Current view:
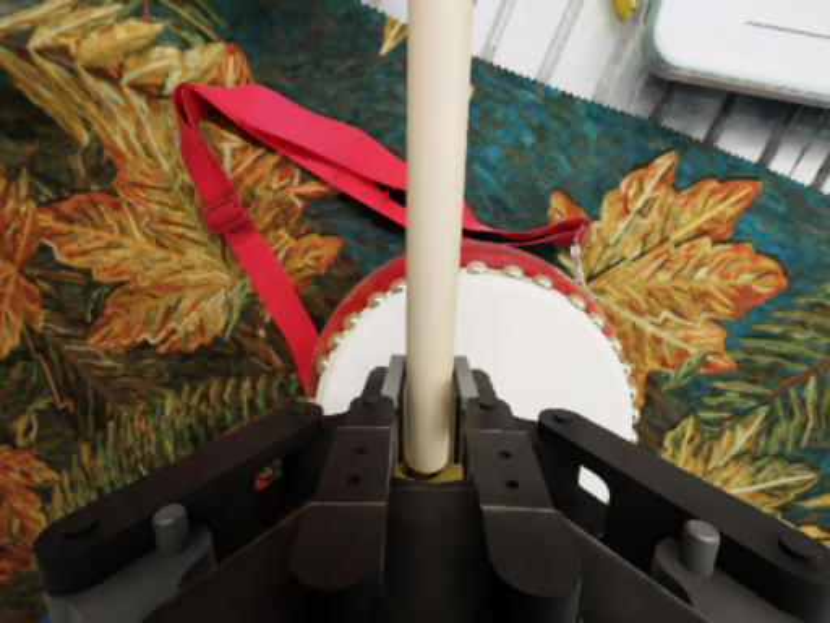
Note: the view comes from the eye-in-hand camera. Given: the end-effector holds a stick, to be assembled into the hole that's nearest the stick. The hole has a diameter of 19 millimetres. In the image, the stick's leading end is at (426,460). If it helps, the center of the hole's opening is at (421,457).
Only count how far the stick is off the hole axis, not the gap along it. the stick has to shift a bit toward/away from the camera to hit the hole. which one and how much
away, 3.6 mm
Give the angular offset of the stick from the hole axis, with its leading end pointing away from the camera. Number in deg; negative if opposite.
-13.1
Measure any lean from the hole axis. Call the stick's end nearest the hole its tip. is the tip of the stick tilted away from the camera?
no
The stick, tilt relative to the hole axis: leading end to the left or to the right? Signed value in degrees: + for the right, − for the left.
-1.3
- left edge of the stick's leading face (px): (405,459)
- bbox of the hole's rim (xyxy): [395, 437, 446, 480]
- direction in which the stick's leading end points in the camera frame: [-0.02, 0.94, 0.35]
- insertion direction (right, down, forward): [0.01, 0.83, 0.56]
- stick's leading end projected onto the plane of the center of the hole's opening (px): (426,466)
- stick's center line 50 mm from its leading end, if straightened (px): (427,353)
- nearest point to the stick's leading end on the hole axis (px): (421,451)
